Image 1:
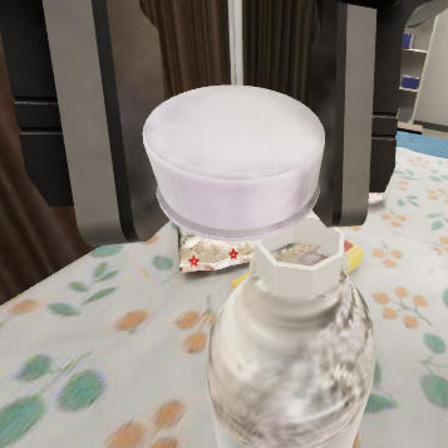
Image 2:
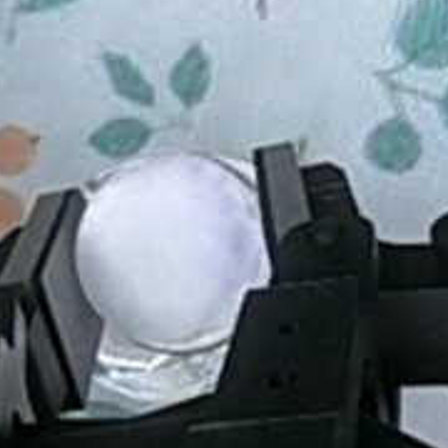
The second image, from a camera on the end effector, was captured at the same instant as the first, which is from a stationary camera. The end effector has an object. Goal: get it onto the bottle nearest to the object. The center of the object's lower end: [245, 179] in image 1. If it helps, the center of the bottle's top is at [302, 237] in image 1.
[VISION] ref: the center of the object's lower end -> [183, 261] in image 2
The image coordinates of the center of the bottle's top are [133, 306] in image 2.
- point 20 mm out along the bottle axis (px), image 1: [306, 174]
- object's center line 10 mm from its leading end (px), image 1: [242, 139]
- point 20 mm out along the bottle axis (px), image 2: [113, 323]
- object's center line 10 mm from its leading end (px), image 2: [173, 251]
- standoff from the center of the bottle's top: 23.2 mm
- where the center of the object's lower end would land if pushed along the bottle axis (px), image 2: [198, 248]
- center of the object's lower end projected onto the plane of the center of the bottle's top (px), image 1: [248, 263]
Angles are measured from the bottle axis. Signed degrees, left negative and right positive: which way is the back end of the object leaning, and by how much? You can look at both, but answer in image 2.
-3°
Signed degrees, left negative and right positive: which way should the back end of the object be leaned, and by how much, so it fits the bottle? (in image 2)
+3°
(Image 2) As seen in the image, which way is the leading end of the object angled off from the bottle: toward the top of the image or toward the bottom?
bottom
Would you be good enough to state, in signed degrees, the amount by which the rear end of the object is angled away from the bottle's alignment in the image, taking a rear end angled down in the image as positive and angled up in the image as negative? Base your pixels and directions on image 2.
-15°
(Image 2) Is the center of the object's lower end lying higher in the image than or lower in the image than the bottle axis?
higher
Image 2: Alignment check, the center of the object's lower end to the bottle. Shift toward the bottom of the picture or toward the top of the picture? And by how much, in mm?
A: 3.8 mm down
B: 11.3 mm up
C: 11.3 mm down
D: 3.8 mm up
C
